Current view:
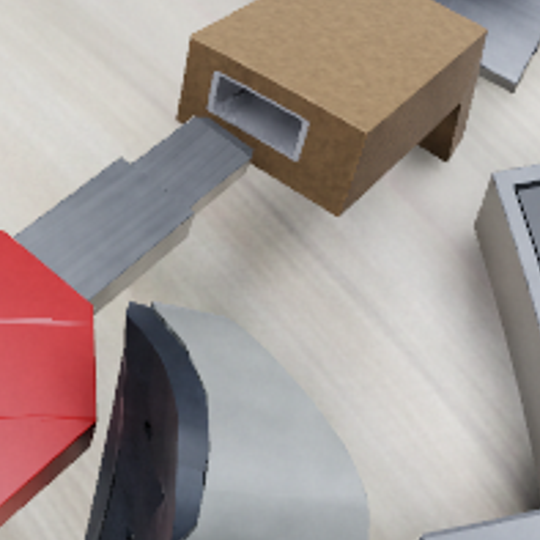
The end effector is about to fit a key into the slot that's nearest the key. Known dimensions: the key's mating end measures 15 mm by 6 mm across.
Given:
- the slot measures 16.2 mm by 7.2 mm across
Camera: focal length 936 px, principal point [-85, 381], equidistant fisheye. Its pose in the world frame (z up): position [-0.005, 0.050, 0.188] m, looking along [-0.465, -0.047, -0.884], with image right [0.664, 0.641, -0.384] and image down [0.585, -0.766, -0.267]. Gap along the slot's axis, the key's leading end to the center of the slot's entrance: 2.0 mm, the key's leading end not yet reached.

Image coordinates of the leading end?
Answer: [230, 136]

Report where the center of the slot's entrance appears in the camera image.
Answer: [256, 115]

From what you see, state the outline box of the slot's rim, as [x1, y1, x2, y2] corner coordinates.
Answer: [212, 74, 303, 157]

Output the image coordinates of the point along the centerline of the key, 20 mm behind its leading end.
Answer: [153, 196]

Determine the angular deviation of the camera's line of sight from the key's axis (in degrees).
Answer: 49.0°

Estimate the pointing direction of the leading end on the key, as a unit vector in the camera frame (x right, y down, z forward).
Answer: [0.75, -0.59, 0.29]

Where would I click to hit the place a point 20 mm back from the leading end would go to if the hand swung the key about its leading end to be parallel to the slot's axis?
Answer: [157, 186]

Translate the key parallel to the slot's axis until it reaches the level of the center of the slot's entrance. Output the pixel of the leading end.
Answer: [236, 131]

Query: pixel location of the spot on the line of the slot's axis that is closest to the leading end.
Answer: [249, 119]

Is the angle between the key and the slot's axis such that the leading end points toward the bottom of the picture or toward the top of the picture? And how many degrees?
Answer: Up, 2.7°

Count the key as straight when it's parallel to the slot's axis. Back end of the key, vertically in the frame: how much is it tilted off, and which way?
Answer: 2.7°, down

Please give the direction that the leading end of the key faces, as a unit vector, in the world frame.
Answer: [0.02, 0.92, -0.38]

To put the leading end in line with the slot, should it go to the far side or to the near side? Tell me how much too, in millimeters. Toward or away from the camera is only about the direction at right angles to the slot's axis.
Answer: Near side, 5.6 mm

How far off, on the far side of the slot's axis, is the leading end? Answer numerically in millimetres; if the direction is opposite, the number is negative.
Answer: 5.6

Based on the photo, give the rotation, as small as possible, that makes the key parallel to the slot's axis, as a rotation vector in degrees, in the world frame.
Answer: [-7, 1, 1]

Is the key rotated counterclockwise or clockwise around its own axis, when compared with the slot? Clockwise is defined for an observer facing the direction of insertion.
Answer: Clockwise

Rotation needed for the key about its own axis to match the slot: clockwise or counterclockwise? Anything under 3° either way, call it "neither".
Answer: Counterclockwise

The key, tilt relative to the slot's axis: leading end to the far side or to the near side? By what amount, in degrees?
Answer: Near side, 6.5°

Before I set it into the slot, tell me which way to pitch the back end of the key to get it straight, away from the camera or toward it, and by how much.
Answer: Toward the camera by 6.5°

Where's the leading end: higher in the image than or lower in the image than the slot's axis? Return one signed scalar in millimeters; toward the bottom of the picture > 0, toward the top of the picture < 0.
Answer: 0.4

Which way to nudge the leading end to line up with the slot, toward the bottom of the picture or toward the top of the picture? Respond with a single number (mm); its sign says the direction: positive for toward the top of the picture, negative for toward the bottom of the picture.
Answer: 0.4

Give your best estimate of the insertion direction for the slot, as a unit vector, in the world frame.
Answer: [0.00, 0.87, -0.49]
